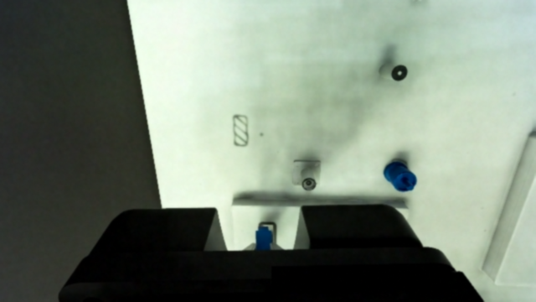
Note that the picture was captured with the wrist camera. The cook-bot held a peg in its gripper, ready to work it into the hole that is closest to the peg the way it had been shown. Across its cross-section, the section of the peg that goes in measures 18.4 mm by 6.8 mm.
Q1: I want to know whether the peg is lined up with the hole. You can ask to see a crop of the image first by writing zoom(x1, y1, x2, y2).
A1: zoom(230, 170, 330, 270)
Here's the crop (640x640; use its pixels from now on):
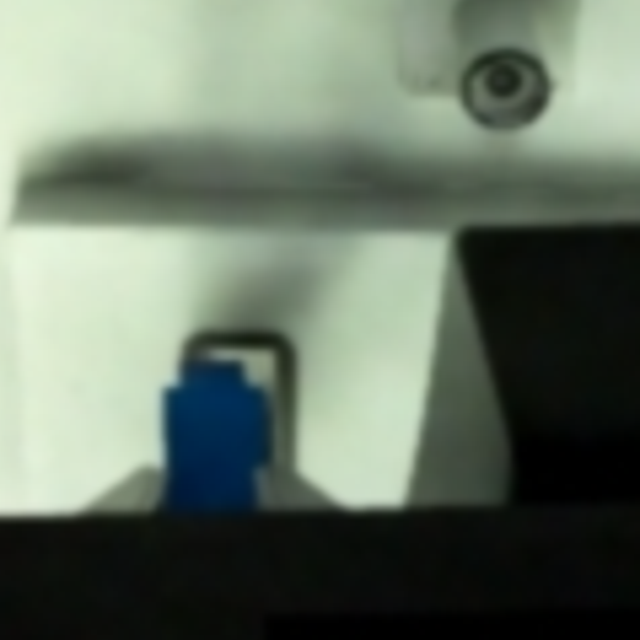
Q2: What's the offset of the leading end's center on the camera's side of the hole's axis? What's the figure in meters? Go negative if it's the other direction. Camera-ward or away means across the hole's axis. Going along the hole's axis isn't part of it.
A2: +0.0026
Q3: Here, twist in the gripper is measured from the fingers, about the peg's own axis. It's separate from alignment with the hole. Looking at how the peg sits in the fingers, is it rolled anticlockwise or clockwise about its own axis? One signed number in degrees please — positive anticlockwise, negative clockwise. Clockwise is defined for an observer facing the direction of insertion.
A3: 0
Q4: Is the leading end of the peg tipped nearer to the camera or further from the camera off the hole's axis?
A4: Further
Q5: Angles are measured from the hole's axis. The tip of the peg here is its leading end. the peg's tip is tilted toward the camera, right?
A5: no
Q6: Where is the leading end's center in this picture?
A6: x=212, y=444
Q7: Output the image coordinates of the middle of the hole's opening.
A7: x=239, y=427
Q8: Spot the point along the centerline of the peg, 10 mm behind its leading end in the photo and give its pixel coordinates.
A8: x=214, y=491
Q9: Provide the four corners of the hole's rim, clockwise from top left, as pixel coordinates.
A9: x=202, y=350, x=274, y=351, x=274, y=501, x=205, y=500
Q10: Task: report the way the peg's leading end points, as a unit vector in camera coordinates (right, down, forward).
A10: [-0.03, -0.12, 0.99]
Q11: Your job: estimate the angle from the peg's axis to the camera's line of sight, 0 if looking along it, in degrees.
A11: 25°
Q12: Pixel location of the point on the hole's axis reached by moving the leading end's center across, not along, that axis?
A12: x=236, y=467
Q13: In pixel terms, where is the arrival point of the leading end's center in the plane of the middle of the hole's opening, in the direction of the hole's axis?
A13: x=216, y=405
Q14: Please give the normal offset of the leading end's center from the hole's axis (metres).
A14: 0.0037 m
